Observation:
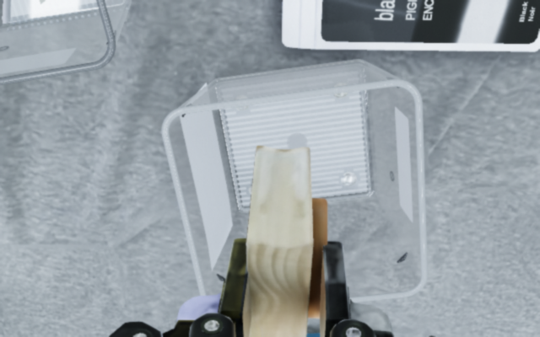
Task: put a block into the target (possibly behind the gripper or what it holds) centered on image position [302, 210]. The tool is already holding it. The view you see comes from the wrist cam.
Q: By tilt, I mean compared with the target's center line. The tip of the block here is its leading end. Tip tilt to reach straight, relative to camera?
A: 12° away from the camera.
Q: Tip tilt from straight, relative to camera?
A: 12° toward the camera.
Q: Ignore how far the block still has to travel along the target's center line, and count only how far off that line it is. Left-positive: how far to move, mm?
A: -8 mm
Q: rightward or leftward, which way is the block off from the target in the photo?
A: leftward
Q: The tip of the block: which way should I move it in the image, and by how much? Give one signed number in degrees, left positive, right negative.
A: 2°
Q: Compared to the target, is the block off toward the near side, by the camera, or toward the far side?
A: Toward the near side, 11 mm.
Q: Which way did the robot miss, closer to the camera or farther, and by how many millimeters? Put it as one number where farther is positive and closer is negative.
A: -11 mm
